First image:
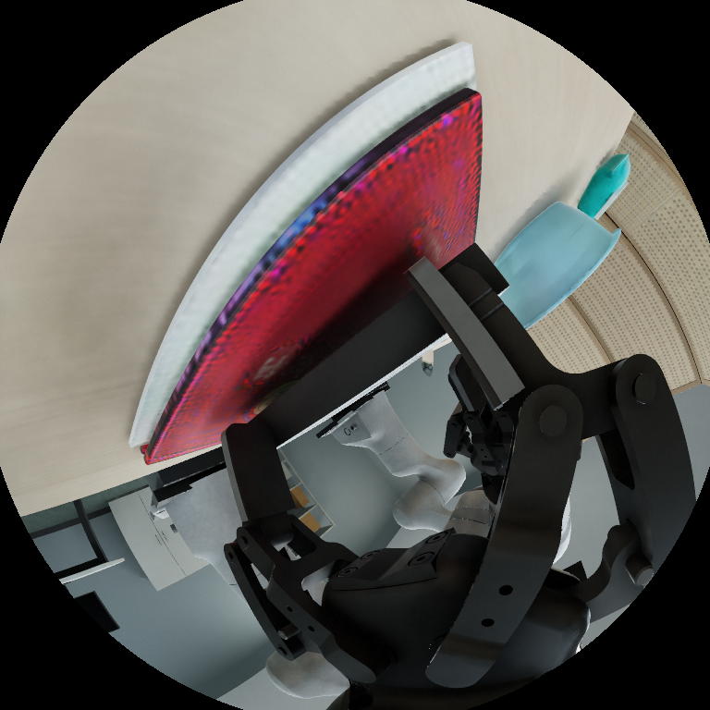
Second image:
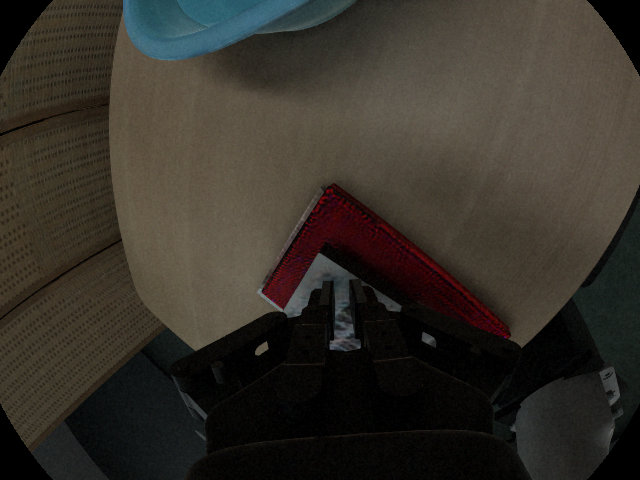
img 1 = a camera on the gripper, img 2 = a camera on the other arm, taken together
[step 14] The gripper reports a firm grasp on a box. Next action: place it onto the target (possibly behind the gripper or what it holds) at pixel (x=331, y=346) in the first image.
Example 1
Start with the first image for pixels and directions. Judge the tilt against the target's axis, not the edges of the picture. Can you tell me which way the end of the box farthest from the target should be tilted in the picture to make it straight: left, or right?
Right

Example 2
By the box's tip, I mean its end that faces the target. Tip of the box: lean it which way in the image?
Left

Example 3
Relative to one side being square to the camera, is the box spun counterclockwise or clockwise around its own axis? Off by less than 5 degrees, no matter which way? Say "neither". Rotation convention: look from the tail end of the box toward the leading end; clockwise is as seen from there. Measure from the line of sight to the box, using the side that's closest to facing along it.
Counterclockwise

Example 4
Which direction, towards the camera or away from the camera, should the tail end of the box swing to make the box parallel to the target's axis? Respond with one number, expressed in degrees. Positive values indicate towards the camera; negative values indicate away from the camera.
4.9

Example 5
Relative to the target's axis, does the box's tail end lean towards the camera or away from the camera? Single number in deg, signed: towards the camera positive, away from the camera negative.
-4.9

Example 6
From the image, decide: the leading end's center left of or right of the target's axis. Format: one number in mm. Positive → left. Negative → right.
-8

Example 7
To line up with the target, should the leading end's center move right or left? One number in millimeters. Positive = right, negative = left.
-8

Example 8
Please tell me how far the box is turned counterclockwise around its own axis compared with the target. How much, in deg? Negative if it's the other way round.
3.1
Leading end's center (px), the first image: (359, 359)
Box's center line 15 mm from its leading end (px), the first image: (374, 382)
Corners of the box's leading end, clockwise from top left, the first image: (223, 443), (477, 239), (468, 290), (316, 402)
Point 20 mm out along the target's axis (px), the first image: (351, 375)
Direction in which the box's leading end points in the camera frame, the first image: [-0.55, -0.82, 0.16]
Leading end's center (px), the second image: (369, 325)
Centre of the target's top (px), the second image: (379, 319)
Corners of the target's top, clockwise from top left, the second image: (324, 182), (512, 336), (405, 393), (260, 292)
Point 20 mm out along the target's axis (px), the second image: (374, 334)
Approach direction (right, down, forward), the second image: [0.39, -0.43, 0.82]
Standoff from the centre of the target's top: 16 mm
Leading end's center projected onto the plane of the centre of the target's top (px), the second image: (373, 313)
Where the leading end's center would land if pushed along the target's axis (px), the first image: (342, 337)

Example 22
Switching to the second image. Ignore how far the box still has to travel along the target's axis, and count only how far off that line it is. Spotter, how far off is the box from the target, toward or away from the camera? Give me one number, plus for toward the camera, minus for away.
+5 mm

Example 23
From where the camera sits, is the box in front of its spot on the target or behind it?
in front
